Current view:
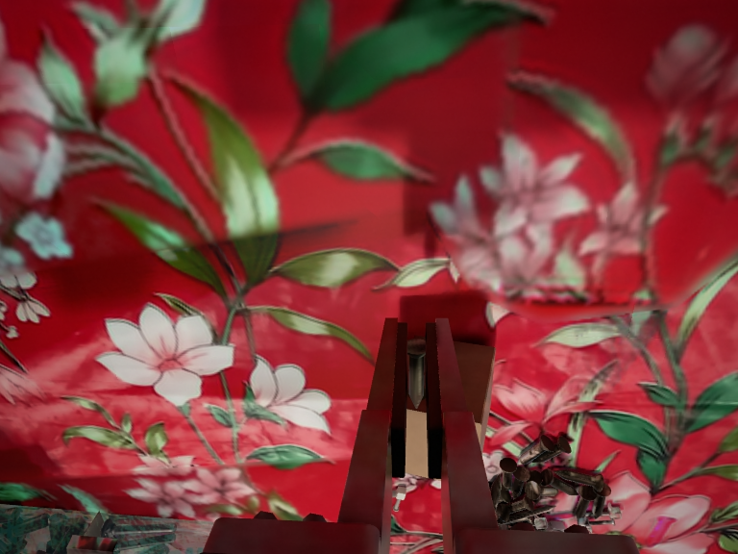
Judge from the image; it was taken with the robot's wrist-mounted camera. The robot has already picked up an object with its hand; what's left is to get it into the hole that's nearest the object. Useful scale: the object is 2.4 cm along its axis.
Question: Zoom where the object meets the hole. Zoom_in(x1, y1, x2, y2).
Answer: zoom_in(330, 310, 530, 510)
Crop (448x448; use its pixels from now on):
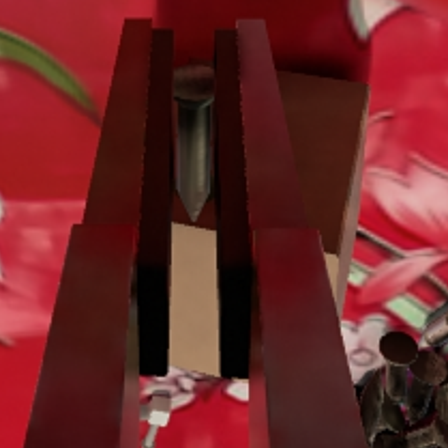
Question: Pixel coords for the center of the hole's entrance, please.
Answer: [196, 186]
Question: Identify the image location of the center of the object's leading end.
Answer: [193, 220]
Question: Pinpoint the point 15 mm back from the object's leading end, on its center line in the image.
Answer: [193, 136]
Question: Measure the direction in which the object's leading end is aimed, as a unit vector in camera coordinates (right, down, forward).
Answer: [0.04, 0.88, 0.47]
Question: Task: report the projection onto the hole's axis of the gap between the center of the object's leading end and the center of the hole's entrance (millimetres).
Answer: 8
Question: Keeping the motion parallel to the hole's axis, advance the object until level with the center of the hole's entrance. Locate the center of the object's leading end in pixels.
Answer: [193, 261]
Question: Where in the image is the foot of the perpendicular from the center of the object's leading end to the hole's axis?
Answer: [196, 147]
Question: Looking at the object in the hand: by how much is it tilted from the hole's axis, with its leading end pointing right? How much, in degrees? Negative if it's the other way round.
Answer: 0
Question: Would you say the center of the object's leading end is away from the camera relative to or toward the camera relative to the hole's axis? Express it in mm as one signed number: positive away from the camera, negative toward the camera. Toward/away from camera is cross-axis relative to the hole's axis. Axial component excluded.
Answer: -16
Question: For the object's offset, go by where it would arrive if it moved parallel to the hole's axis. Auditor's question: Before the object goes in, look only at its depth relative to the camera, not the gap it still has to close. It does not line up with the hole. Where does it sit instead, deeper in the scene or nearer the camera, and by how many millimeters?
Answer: Nearer the camera, 16 mm
